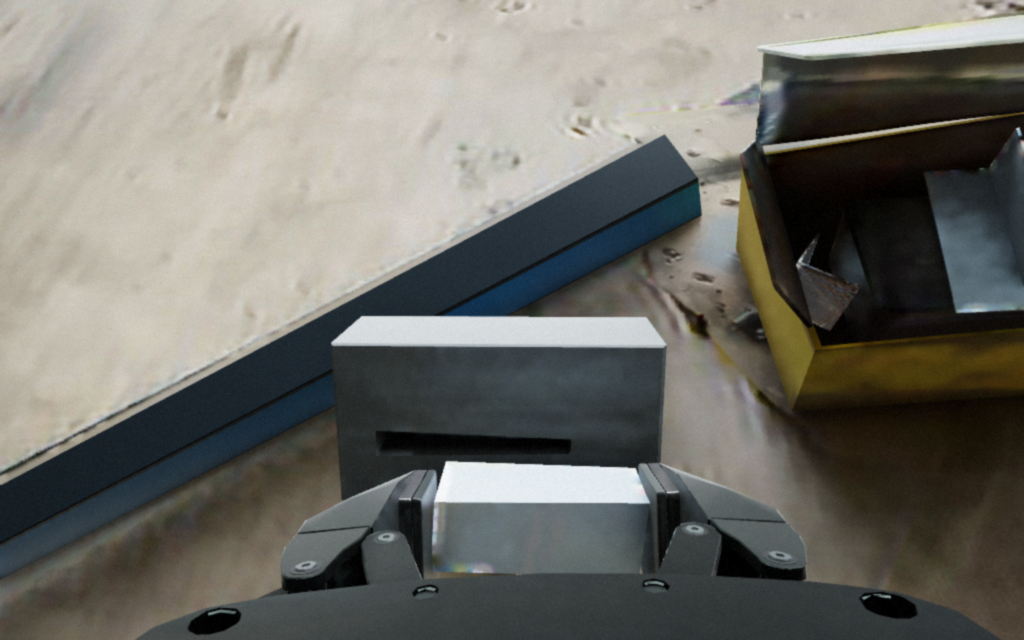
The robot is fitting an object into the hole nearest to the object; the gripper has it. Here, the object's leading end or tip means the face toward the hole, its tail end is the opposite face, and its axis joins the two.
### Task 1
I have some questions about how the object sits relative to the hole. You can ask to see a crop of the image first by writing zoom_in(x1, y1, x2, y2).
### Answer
zoom_in(260, 80, 820, 640)
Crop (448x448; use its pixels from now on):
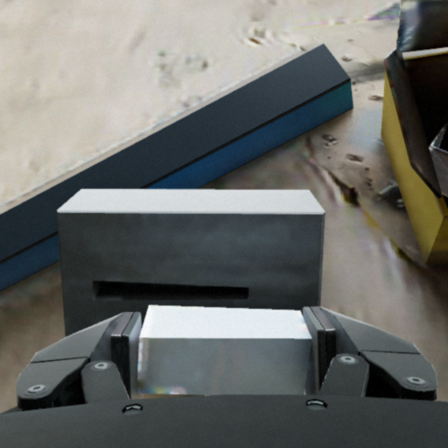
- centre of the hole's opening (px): (170, 289)
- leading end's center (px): (224, 308)
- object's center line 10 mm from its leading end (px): (223, 323)
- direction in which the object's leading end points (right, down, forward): [0.05, -0.23, 0.97]
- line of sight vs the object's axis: 26°
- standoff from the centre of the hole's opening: 14.5 mm
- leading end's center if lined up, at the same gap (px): (166, 308)
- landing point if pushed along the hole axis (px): (223, 289)

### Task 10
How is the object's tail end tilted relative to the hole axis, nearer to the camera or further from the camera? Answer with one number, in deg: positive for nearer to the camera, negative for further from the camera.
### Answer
0

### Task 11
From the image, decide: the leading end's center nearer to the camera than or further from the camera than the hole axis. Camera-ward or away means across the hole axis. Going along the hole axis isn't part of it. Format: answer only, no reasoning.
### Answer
nearer
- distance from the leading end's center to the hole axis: 18.3 mm
